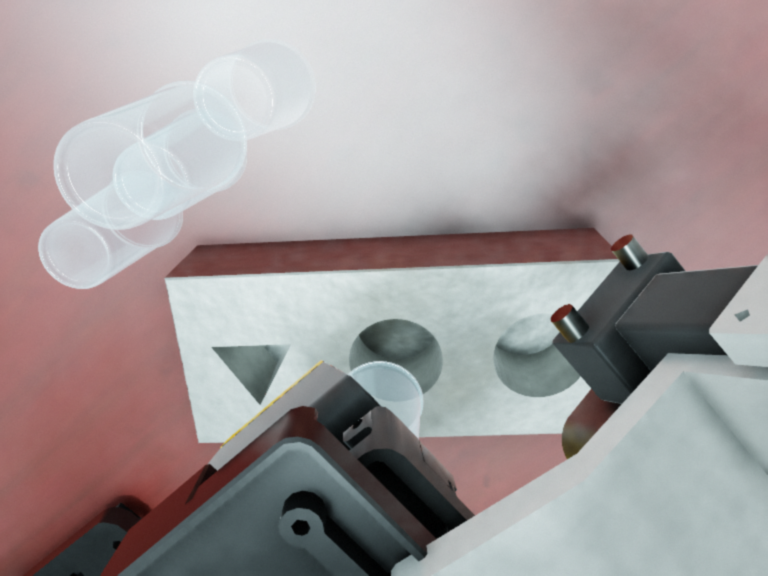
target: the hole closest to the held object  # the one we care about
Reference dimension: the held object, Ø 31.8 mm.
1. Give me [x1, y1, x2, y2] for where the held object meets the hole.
[280, 270, 550, 540]
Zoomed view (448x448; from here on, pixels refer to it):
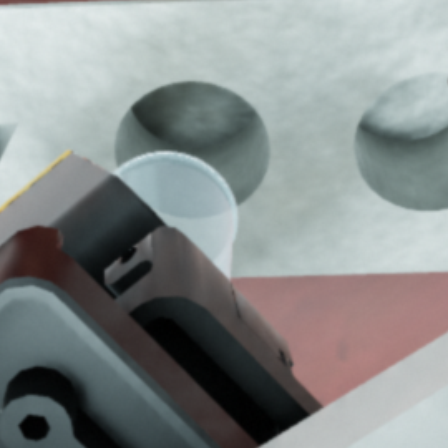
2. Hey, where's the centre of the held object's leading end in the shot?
(166, 218)
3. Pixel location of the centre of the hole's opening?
(192, 151)
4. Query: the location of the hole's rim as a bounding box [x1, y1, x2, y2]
[114, 81, 270, 218]
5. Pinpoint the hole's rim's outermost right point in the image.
(270, 156)
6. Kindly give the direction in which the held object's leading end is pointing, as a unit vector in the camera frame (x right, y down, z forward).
[0.03, -0.24, 0.97]
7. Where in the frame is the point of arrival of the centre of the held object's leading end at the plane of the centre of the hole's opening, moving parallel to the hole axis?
(166, 205)
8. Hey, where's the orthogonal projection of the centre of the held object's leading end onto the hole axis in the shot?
(191, 163)
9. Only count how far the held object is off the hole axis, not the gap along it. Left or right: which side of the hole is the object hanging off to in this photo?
left
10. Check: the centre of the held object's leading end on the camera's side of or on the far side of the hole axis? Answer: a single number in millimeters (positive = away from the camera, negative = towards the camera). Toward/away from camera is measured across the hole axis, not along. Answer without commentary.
14
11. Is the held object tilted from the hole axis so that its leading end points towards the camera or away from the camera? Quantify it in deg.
8 degrees away
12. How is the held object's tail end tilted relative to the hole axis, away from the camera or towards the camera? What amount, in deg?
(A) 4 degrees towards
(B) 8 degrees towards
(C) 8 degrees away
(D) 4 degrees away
B
